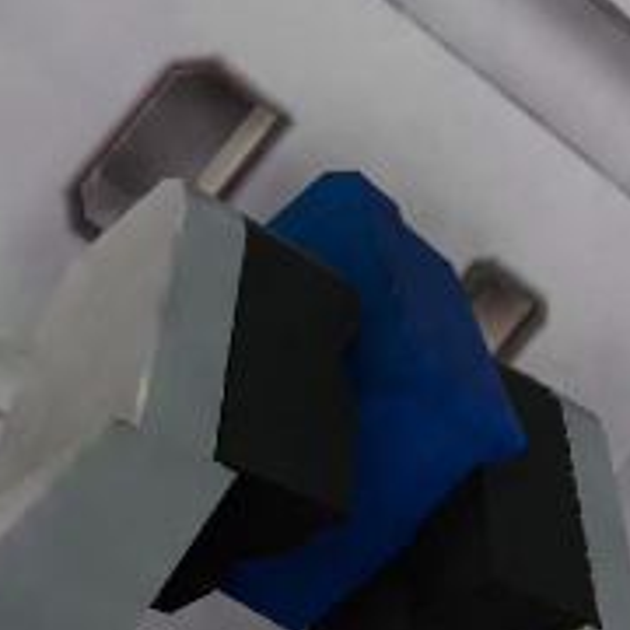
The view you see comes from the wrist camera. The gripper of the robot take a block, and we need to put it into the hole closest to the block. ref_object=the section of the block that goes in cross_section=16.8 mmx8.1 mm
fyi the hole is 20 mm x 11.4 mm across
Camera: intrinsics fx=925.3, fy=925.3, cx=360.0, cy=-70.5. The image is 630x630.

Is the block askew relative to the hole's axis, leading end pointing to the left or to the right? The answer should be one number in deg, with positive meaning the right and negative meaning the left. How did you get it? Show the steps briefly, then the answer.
Leading end at (302, 241)
20 mm back along its center line: (339, 423)
If it were straight, that would be at (328, 378)
The difference has a component of 10.4 px to the right
At about 14.41 px/mm, that's 10.4 / 14.41 = 0.7 mm
Its tail end leans asin(0.7 / 20) = 2° that way, so its leading end points to the left
Final answer: -2
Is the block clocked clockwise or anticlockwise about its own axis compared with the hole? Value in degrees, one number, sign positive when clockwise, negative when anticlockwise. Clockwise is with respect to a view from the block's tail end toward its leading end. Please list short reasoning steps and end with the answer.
Across its leading end, its midline runs from (235, 299) to (370, 181)
Matched to the hole, that would run from (243, 305) to (362, 175)
So it's rolled about 7° clockwise
Final answer: 7
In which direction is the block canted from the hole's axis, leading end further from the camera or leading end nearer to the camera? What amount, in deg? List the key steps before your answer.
Leading end at (302, 241)
20 mm back along its center line: (339, 423)
If it were straight, that would be at (328, 378)
The difference has a component of 50.7 px further from the camera
At about 13.19 px/mm, that's 50.7 / 13.19 = 3.8 mm
Its tail end leans asin(3.8 / 20) = 11° that way, so its leading end points nearer to the camera
Final answer: nearer, 11 degrees
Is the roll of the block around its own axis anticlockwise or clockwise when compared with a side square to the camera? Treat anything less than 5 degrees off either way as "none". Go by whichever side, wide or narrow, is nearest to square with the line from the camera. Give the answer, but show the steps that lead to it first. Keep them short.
Across its leading end, its midline runs from (235, 299) to (370, 181)
Square to the camera, that would run from (210, 263) to (392, 219)
So it's rolled about 34° anticlockwise
Final answer: anticlockwise
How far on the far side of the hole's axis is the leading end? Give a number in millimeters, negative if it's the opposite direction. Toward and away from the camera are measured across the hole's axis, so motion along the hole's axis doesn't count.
3.9
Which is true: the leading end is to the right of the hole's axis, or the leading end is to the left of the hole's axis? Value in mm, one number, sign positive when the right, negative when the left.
11.9
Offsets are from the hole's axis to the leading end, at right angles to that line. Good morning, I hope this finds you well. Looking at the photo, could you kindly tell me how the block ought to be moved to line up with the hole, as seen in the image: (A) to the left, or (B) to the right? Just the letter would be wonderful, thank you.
A
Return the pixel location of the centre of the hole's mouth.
(171, 163)
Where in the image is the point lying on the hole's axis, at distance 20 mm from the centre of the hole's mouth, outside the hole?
(159, 264)
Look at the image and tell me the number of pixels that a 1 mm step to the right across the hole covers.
10.4
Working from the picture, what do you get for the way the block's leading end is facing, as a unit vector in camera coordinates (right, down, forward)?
[-0.19, -0.33, 0.93]
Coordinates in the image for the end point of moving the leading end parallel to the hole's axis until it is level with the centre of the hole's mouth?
(293, 192)
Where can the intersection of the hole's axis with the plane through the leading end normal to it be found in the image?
(165, 210)
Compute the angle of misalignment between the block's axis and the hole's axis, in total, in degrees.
11 degrees
